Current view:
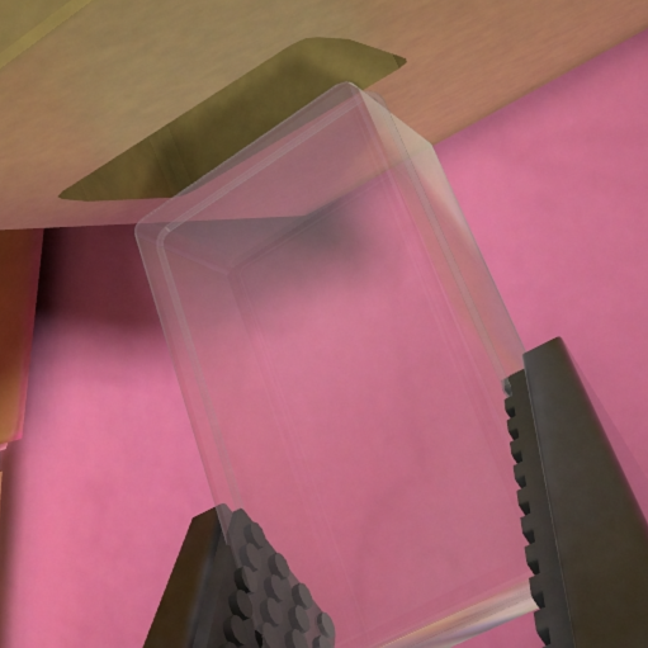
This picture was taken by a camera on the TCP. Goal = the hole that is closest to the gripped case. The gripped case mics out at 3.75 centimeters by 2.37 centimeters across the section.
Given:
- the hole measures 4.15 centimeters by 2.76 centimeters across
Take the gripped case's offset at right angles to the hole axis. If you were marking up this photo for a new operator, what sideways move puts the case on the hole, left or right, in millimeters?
Left, 3.0 mm
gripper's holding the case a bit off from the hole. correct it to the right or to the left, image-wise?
to the left
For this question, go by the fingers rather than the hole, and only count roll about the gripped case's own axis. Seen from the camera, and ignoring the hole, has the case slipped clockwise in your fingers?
No
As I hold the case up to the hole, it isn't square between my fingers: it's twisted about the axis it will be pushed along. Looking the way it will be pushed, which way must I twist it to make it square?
Clockwise
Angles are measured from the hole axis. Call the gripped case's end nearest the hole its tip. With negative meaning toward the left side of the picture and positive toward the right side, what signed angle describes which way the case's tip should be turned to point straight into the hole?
-2°
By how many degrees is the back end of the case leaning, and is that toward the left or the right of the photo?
2°, toward the left.
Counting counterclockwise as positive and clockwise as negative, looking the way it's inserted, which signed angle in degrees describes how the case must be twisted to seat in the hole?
5°
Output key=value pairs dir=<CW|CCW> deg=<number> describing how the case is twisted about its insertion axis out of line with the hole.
dir=CW deg=5
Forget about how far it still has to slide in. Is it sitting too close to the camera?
No
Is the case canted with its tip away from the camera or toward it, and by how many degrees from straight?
Tip away from the camera, 19°
